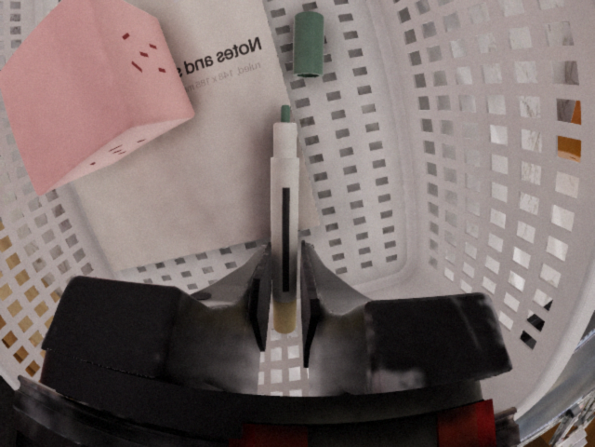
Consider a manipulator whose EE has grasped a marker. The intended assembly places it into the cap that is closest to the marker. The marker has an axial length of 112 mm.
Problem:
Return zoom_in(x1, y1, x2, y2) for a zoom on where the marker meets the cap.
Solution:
zoom_in(200, 20, 350, 170)
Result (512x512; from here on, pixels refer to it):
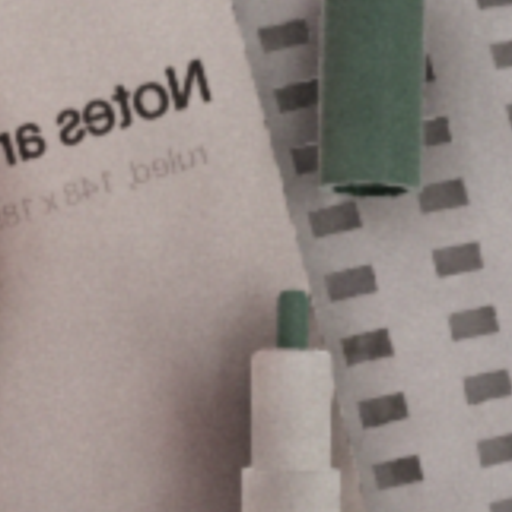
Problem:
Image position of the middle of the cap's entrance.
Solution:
(370, 189)
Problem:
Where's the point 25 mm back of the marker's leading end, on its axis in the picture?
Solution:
(290, 484)
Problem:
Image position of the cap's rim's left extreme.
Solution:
(331, 189)
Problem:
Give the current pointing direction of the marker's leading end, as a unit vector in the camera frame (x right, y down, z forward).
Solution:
[0.02, -0.95, -0.31]
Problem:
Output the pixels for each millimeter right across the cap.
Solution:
7.6
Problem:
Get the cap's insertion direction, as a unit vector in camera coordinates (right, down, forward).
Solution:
[0.02, -0.94, -0.35]
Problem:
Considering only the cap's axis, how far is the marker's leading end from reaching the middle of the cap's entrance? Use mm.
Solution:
14.2 mm
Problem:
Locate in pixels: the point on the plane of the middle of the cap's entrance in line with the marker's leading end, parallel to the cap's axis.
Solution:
(294, 178)
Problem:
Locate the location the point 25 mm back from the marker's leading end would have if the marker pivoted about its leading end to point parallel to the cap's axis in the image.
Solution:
(291, 483)
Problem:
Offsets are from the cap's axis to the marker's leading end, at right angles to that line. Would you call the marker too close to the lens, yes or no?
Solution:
Yes
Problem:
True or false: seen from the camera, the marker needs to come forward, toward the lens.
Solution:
False
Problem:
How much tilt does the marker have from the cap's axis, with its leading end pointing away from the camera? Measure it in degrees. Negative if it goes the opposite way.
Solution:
3
